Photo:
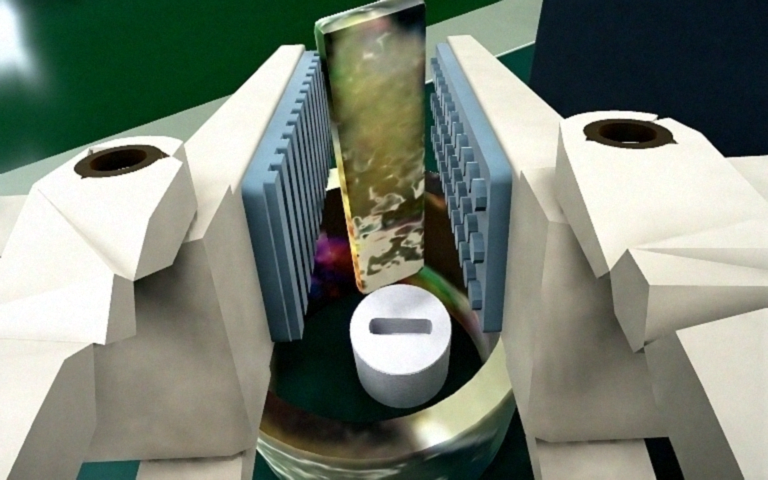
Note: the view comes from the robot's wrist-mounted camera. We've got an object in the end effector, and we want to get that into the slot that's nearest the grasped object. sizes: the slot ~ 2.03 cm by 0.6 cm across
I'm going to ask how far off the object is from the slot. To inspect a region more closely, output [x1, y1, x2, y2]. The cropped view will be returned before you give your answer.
[220, 50, 540, 370]
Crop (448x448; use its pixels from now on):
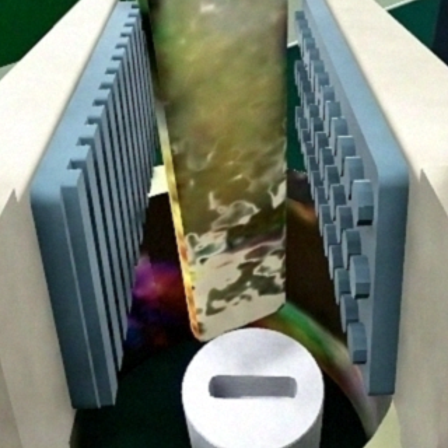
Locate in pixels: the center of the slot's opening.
[252, 387]
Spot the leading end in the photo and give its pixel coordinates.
[239, 319]
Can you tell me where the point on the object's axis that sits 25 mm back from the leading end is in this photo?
[233, 241]
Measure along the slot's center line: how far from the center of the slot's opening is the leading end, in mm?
29.2 mm
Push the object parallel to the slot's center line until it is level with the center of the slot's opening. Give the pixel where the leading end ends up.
[243, 389]
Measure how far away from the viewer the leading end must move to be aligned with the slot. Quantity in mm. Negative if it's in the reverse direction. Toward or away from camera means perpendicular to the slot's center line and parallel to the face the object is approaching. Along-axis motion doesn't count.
+0.5
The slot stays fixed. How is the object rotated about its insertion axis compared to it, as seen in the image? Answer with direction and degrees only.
counterclockwise 27 degrees
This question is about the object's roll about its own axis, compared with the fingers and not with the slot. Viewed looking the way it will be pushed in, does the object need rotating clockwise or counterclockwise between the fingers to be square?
clockwise
